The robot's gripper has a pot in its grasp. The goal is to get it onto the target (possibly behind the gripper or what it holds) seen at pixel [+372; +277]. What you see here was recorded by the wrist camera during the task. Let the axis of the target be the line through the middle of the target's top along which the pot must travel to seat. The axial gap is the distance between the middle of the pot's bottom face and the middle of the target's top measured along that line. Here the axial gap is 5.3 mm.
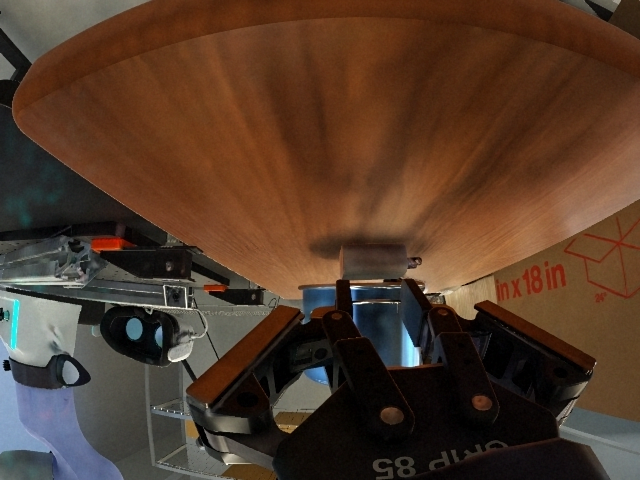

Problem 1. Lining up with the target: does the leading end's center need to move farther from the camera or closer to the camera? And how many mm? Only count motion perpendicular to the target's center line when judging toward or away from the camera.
Unclear from this view: somewhere between 16.0 mm closer and 4.0 mm farther. A closer look or another angle would help.
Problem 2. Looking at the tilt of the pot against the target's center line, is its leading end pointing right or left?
right
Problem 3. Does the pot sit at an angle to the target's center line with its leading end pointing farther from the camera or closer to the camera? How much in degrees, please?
5.7 degrees closer
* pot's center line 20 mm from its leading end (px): (361, 311)
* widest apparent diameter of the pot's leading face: 127 px
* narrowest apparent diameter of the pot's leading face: 5 px
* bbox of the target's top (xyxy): [339, 272, 407, 281]
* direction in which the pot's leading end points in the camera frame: [0.00, -0.98, 0.19]
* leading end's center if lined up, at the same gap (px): (372, 284)
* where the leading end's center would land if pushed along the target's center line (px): (361, 278)
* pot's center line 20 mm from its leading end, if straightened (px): (362, 311)
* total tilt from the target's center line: 6.1 degrees
